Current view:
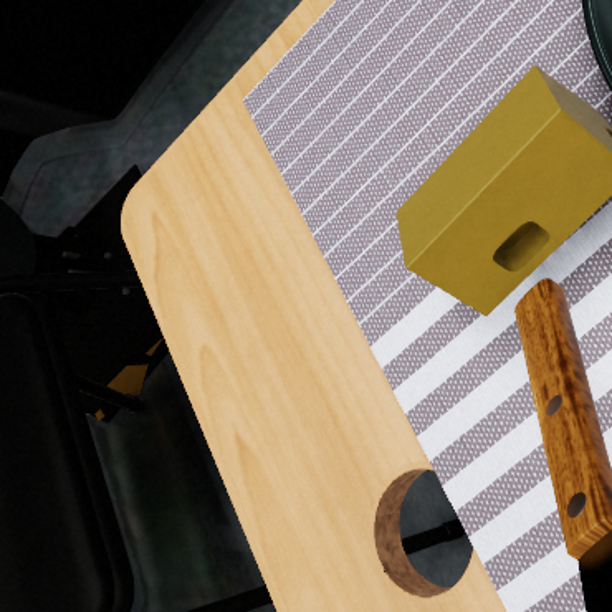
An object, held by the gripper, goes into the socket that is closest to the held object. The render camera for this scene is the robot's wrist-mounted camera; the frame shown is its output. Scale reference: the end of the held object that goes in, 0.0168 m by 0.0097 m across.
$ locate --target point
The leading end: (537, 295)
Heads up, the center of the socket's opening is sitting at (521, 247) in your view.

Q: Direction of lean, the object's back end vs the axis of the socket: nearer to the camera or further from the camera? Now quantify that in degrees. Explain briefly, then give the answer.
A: If it were straight, the object would be seen about 40° from end-on
It's seen about 34° from end-on
Its back end leans 40 - 34 = 6° nearer to the camera, so its leading end points further from the camera
=> nearer, 6°
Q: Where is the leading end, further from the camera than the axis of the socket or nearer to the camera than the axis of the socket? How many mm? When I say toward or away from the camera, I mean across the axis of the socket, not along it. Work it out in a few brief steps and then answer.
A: Leading end at (537, 295), socket at (521, 247)
Gap along the axis ≈ 18.6 mm
Pushed straight in, it lands at (525, 262)
Its miss has a component of 15.9 px further from the camera
Scale that way ≈ 2.37 px/mm
Offset = 15.9 / 2.37 = 6.7 mm
=> further, 6.7 mm
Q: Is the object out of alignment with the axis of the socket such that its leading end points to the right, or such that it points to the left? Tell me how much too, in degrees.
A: right, 3°
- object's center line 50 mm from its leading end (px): (563, 396)
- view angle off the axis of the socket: 36°
